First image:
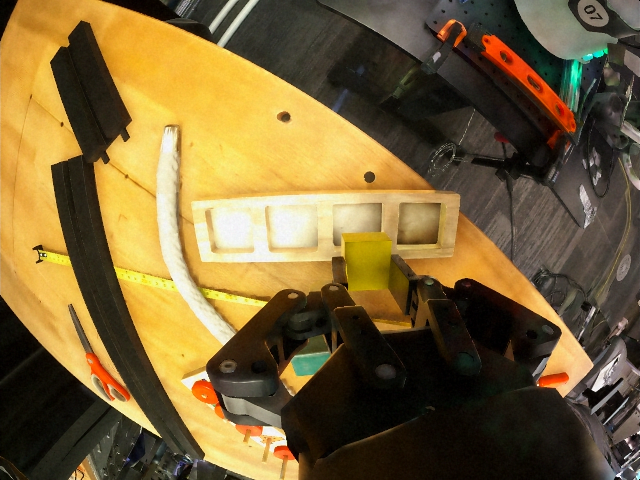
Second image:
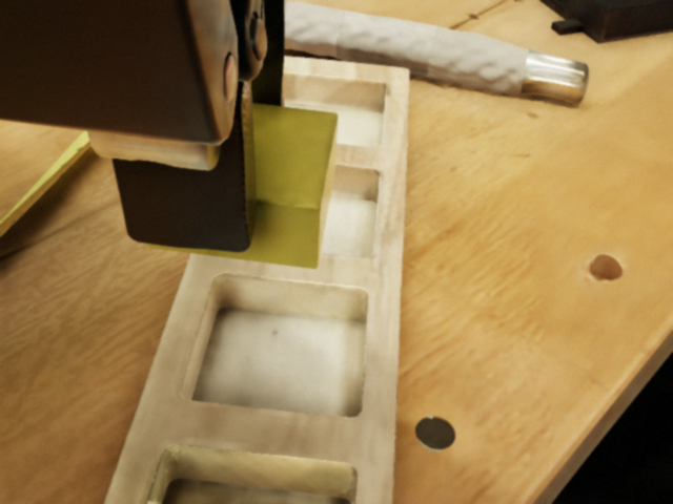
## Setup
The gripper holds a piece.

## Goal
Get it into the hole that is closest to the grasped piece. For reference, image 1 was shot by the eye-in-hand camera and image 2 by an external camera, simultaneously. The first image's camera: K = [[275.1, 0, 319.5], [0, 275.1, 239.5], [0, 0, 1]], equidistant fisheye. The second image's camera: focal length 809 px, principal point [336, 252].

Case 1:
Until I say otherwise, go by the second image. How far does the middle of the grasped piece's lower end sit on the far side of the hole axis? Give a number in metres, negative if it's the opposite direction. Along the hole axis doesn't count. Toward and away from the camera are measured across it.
0.002

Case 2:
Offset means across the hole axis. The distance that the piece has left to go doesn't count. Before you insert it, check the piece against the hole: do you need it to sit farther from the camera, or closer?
Closer

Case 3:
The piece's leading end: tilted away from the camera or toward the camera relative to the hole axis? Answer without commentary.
Away

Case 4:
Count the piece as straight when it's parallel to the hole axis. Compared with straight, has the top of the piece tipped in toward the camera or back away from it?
It has tipped 4 degrees in toward the camera.

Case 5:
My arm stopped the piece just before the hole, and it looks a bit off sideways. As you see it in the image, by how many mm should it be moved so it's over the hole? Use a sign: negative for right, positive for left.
-8 mm

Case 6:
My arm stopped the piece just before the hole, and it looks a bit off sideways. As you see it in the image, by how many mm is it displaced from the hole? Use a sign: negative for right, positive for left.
+8 mm

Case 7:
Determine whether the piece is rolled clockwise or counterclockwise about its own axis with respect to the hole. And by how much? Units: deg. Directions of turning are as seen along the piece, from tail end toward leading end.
1° clockwise

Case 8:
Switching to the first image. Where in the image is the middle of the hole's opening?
[358, 227]

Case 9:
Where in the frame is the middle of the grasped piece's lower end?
[362, 256]

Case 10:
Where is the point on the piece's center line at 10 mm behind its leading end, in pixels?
[365, 262]

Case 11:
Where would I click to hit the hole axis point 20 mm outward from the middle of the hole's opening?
[361, 236]

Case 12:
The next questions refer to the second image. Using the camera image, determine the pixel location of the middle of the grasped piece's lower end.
[245, 209]

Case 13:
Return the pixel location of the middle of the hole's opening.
[281, 339]

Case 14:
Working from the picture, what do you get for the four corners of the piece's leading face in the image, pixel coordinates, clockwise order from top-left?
[181, 154], [334, 174], [318, 271], [145, 249]

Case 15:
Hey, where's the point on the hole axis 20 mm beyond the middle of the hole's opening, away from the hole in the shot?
[284, 275]

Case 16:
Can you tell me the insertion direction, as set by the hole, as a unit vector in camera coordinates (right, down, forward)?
[-0.07, 0.75, 0.66]

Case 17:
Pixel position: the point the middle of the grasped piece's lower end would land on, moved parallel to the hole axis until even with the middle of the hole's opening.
[246, 334]

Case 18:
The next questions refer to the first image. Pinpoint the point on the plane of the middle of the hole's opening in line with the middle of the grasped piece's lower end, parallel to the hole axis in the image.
[357, 238]
